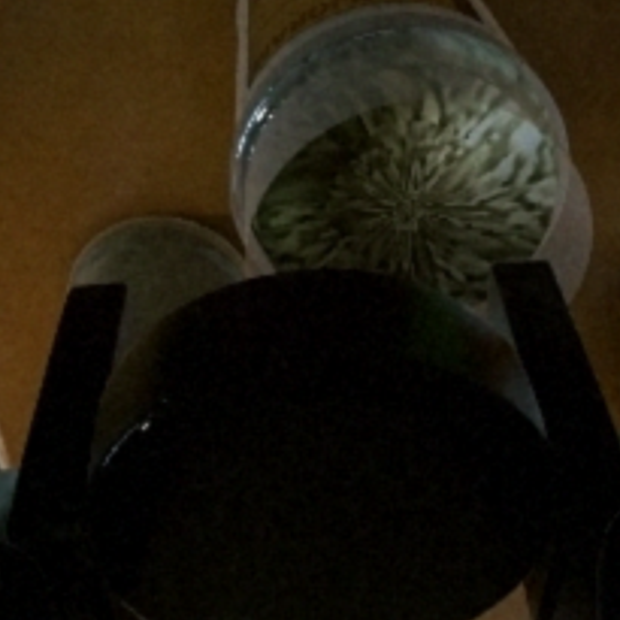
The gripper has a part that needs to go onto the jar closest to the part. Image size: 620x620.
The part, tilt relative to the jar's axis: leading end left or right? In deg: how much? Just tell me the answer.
0°

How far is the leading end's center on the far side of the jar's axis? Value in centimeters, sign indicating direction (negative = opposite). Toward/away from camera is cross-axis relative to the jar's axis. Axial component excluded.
+0.69

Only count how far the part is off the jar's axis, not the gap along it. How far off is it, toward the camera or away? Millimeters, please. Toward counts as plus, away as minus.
-6.9 mm

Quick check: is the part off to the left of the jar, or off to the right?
It's off to the left.

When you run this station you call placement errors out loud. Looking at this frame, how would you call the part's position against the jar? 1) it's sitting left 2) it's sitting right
1
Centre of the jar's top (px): (408, 208)
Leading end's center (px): (317, 448)
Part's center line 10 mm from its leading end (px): (324, 525)
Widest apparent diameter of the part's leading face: 437 px
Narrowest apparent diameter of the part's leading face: 308 px
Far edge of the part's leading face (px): (348, 574)
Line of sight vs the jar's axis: 33°
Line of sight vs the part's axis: 46°
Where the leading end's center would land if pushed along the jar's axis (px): (301, 273)
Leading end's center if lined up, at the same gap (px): (454, 375)
